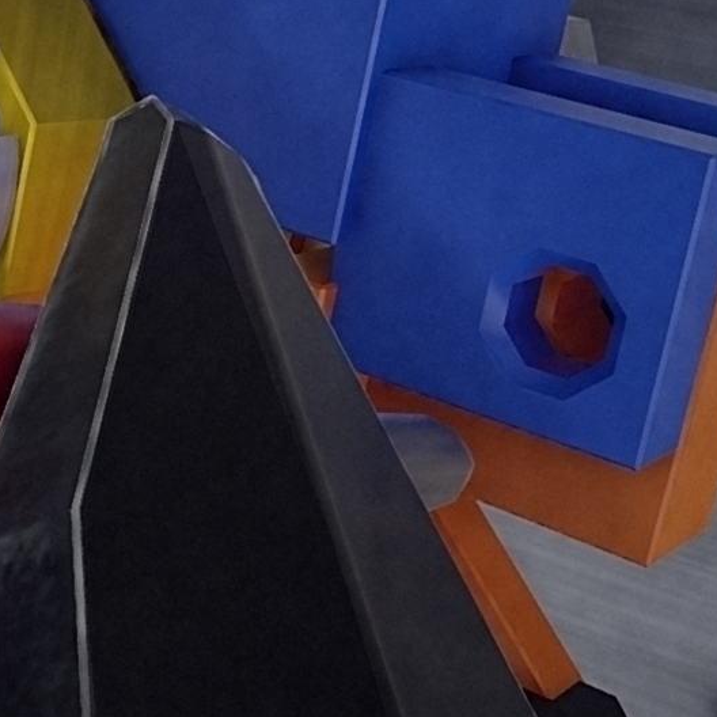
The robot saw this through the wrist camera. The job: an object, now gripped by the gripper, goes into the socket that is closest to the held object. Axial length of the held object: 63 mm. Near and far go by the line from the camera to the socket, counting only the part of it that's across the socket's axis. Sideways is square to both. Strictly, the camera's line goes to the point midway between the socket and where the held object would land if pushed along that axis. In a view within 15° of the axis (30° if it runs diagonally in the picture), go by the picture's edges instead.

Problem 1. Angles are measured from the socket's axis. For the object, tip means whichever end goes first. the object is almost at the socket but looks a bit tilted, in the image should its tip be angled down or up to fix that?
its tip should be angled up.
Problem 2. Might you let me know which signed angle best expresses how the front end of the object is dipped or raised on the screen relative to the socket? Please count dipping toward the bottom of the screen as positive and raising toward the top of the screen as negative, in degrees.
+10°
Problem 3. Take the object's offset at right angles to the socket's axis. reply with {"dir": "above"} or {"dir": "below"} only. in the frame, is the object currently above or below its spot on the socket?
{"dir": "below"}
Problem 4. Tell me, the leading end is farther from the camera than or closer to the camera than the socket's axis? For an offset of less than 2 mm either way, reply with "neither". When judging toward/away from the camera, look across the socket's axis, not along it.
Farther
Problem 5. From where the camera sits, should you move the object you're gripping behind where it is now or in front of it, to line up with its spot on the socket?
In front
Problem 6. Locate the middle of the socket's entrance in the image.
(551, 323)
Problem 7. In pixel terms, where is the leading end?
(457, 463)
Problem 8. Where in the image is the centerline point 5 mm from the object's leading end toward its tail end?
(422, 464)
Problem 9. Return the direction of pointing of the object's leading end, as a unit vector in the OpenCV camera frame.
[0.63, 0.11, 0.77]
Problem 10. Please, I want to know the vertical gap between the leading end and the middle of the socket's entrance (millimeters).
6.1 mm
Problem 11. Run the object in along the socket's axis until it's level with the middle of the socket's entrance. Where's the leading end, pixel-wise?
(493, 446)
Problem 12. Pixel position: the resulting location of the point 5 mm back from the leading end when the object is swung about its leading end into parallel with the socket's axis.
(424, 478)
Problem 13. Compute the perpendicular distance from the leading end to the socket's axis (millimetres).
9.9 mm
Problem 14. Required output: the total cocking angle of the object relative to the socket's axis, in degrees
11°
